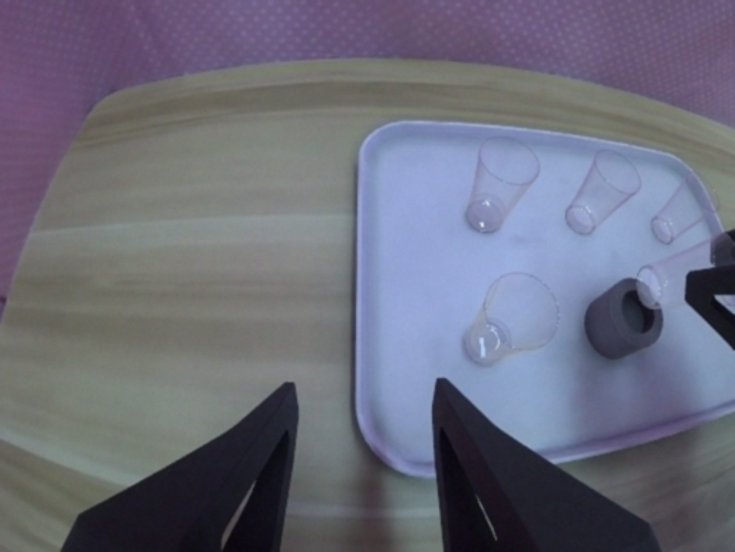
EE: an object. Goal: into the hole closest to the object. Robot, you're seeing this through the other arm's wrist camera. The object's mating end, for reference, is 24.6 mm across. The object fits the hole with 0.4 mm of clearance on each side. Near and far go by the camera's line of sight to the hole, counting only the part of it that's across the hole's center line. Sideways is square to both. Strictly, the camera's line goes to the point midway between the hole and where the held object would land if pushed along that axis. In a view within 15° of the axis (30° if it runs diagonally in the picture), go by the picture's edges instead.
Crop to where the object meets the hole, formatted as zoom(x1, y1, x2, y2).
zoom(570, 230, 720, 380)
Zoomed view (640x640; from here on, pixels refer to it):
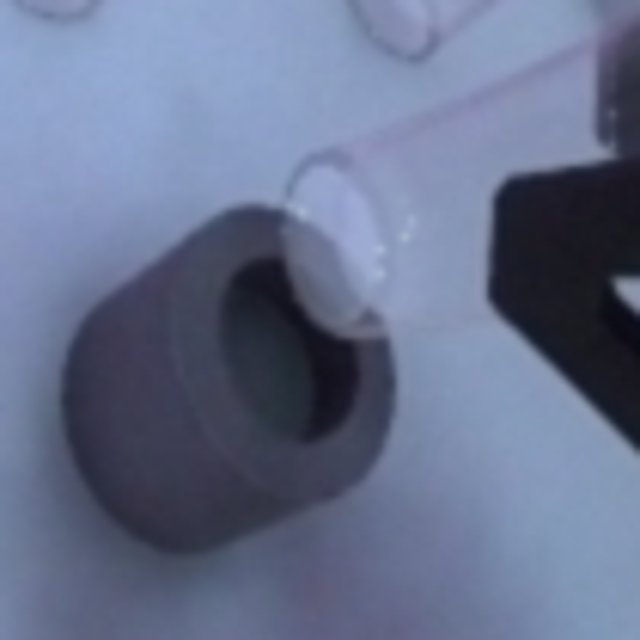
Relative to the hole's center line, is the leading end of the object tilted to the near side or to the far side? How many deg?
3 degrees to the near side
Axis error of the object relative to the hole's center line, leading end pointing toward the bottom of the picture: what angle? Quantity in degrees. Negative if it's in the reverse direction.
-16
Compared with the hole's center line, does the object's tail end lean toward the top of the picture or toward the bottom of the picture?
down
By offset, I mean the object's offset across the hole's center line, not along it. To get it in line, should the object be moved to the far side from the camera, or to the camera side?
To the camera side, 7.0 mm.
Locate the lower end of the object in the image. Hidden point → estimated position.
[332, 245]
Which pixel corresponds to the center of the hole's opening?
[291, 347]
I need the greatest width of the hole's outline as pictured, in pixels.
193
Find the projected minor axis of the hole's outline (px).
131
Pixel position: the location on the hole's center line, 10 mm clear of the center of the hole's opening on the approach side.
[336, 320]
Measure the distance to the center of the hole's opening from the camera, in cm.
22.2 cm
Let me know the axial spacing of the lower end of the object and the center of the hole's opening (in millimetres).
9.2
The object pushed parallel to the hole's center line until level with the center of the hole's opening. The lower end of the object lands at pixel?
[292, 273]
